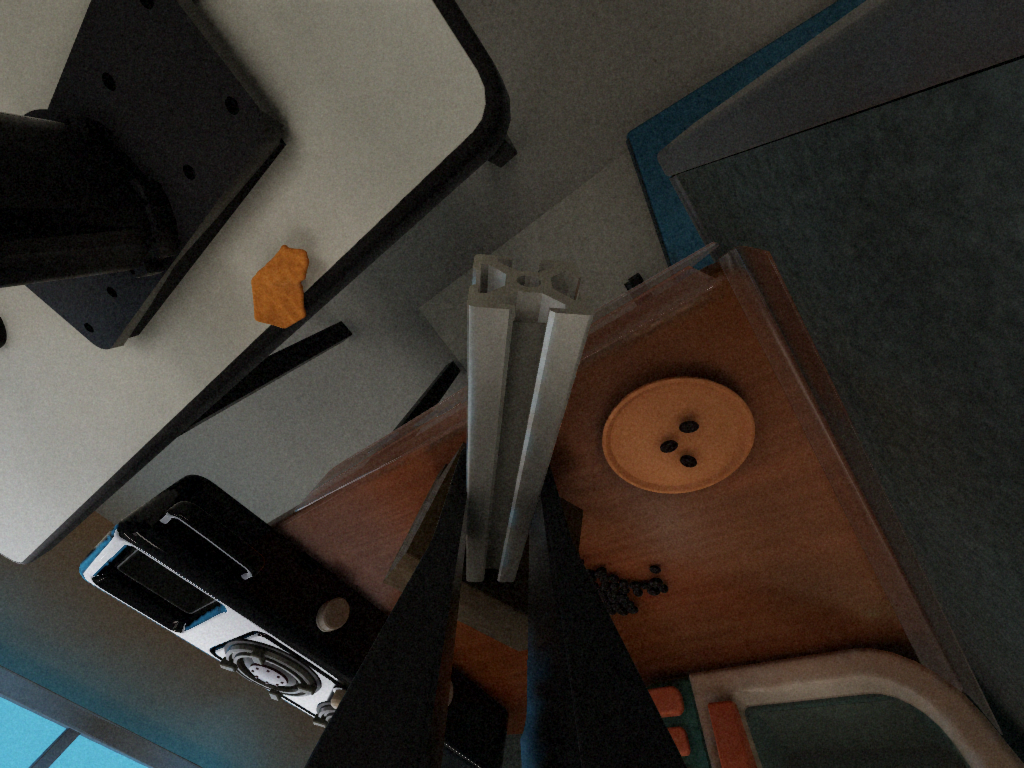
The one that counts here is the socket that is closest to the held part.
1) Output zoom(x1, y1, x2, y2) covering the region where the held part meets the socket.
zoom(380, 400, 670, 690)
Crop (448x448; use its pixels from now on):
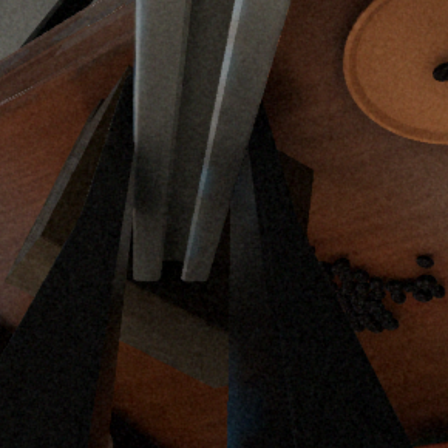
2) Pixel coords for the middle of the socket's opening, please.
(170, 233)
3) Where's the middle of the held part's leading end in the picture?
(171, 241)
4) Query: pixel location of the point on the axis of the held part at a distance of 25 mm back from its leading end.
(176, 204)
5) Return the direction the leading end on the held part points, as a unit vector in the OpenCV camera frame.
[-0.09, 0.73, 0.68]
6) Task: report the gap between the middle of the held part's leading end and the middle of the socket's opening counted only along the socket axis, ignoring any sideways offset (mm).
6.0
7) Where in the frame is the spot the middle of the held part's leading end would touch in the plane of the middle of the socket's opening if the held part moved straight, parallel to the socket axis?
(163, 247)
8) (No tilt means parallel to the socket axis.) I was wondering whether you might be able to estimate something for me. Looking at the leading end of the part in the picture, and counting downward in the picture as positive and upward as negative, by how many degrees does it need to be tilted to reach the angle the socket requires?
-2°
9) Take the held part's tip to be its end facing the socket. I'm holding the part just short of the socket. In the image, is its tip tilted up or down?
Down
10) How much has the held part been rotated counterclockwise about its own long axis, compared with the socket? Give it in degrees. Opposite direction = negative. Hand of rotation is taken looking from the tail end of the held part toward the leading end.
17
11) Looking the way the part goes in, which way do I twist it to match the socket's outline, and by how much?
Clockwise, 17°
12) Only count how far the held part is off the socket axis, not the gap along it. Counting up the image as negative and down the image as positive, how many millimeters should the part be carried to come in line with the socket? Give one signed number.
-4.2 mm
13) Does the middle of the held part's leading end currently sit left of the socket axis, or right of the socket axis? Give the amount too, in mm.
2.1 mm left
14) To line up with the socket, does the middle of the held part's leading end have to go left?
no
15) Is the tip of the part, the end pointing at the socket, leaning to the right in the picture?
Yes
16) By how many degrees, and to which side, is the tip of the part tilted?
21° to the right
